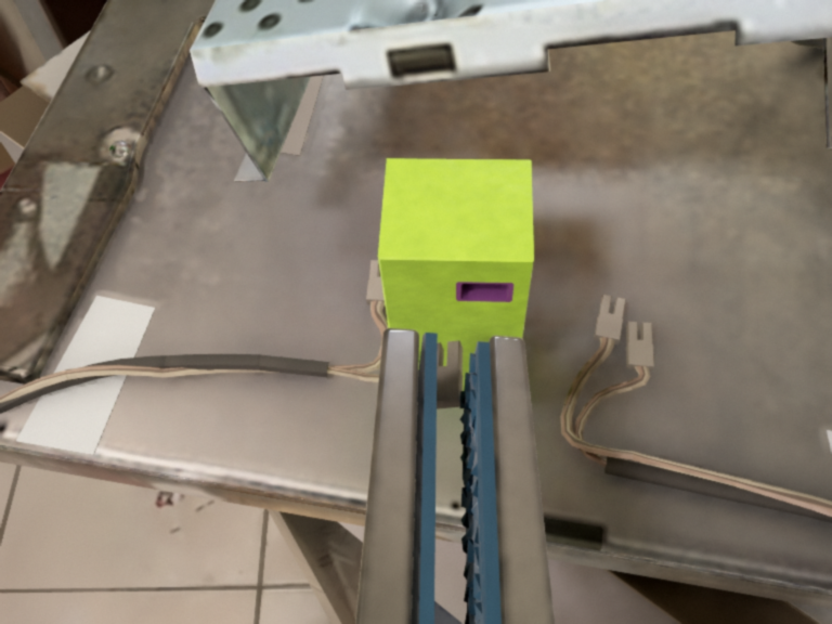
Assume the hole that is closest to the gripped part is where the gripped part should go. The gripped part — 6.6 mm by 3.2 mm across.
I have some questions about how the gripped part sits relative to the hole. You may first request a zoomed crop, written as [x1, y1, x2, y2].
[340, 250, 530, 440]
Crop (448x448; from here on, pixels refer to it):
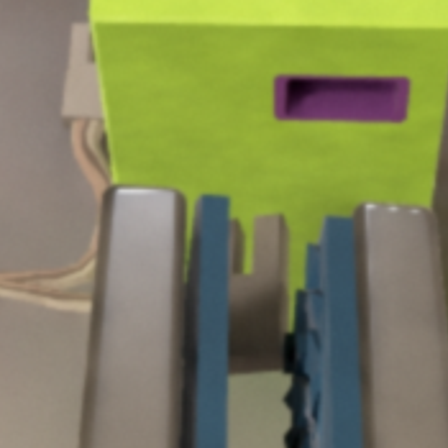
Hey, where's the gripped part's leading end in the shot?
(249, 225)
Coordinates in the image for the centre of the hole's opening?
(341, 99)
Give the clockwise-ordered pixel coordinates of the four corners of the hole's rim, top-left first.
(285, 78), (399, 80), (395, 118), (285, 116)
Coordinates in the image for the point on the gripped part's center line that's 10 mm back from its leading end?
(245, 331)
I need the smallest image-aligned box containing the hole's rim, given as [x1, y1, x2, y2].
[285, 78, 399, 118]
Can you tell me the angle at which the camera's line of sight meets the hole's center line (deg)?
58°
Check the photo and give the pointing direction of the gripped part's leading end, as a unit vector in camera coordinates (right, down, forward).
[0.06, -0.82, 0.58]
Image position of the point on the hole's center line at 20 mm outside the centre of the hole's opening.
(339, 310)
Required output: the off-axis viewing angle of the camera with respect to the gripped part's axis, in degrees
57°
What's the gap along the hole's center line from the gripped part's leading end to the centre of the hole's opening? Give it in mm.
12 mm
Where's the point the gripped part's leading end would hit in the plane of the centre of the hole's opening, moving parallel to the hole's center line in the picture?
(254, 97)
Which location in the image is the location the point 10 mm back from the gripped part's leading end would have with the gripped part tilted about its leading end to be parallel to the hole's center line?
(245, 335)
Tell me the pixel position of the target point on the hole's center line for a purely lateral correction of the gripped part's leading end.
(340, 227)
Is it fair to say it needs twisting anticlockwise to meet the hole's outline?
No
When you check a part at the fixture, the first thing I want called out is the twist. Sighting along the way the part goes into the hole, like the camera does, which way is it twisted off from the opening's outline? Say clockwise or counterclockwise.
counterclockwise
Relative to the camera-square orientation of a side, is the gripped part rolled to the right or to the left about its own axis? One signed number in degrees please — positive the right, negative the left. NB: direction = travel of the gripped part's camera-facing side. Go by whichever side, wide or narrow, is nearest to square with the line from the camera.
-16
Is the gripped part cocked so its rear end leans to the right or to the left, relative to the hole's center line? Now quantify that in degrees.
0°
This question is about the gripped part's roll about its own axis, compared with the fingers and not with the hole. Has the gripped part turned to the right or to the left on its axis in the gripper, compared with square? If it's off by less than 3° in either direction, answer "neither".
left
